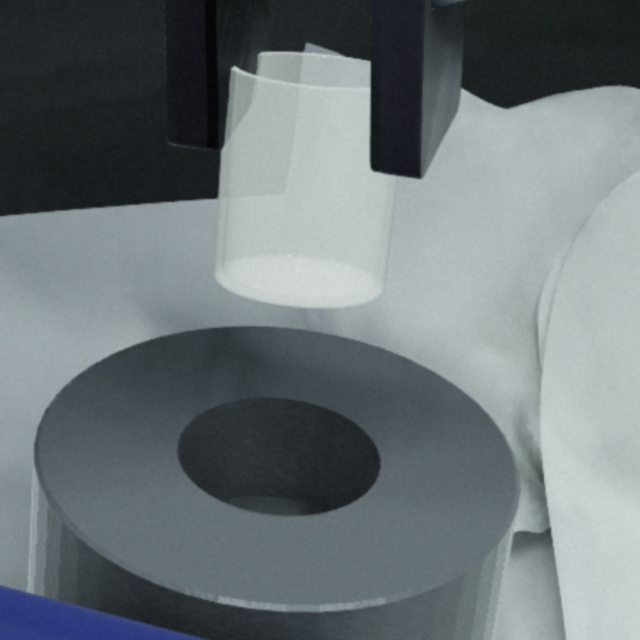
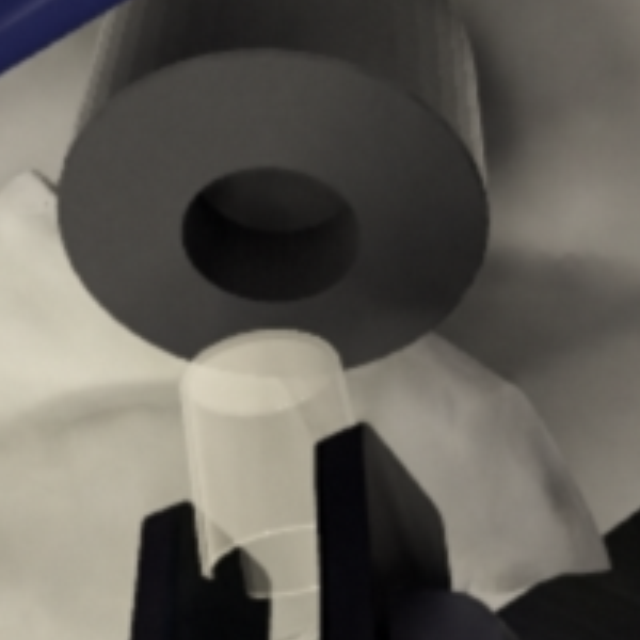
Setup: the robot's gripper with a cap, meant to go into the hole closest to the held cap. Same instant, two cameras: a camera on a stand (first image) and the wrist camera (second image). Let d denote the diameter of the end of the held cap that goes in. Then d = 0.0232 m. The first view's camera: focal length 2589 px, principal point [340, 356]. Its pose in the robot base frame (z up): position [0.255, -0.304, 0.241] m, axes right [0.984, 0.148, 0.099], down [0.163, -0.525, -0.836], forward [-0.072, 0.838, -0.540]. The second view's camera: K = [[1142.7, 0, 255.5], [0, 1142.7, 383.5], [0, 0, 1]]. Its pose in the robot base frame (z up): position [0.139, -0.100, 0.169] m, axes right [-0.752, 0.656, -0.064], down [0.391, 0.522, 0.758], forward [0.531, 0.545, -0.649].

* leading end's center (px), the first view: [298, 286]
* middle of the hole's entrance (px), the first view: [279, 454]
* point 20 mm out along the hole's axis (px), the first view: [292, 332]
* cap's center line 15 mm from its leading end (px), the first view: [308, 175]
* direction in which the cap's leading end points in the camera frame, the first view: [-0.09, 0.95, 0.29]
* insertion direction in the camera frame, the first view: [-0.10, 0.84, 0.54]
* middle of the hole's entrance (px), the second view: [270, 238]
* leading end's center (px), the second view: [259, 371]
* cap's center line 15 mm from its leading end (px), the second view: [276, 466]
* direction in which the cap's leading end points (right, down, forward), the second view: [-0.15, -0.85, 0.50]
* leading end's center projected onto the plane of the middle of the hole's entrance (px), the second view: [270, 240]
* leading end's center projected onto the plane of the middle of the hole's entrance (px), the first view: [280, 454]
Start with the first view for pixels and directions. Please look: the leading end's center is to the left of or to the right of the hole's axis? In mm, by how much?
0 mm
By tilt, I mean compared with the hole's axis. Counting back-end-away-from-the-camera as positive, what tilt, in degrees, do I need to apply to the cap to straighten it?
-16 degrees
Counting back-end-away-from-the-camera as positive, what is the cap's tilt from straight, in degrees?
16 degrees
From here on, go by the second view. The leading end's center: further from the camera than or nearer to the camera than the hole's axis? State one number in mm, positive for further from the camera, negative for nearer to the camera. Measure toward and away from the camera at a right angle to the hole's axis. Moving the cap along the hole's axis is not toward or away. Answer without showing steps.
0
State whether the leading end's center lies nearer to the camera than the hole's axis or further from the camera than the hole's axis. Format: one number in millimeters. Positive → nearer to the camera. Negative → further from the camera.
0
